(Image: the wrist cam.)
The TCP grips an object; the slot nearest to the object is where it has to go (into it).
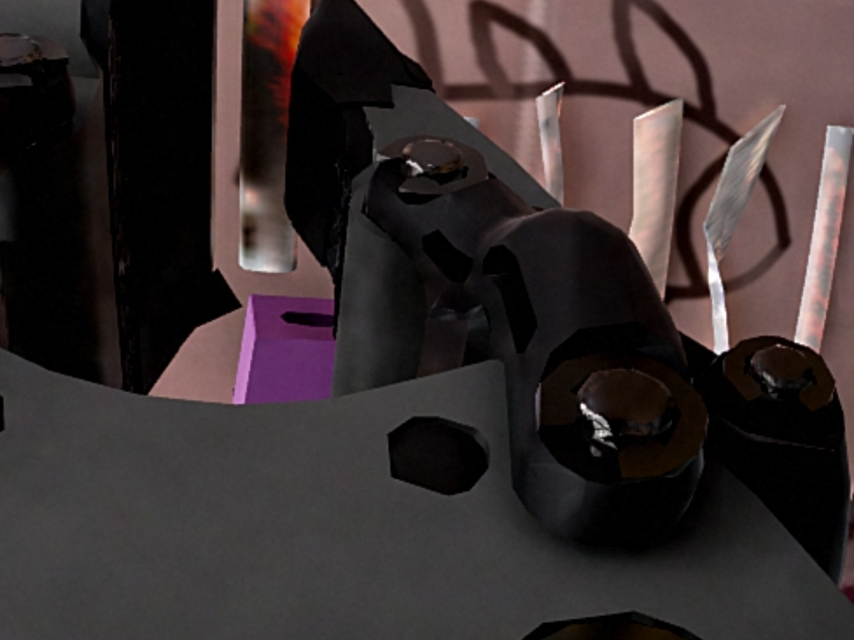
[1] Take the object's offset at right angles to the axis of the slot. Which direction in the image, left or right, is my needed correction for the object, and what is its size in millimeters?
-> Right, 8.0 mm
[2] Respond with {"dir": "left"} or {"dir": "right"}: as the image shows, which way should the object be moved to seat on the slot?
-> {"dir": "right"}
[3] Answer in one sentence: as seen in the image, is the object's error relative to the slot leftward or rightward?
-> Its error is leftward.
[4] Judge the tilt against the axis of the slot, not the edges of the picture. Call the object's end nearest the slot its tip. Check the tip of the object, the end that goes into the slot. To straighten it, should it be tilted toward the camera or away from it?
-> Toward the camera
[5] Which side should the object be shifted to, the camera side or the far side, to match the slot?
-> The far side, 0.8 mm.
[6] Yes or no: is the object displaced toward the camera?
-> Yes
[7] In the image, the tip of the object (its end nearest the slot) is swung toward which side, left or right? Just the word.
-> right
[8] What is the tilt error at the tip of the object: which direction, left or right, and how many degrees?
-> Right, 5°
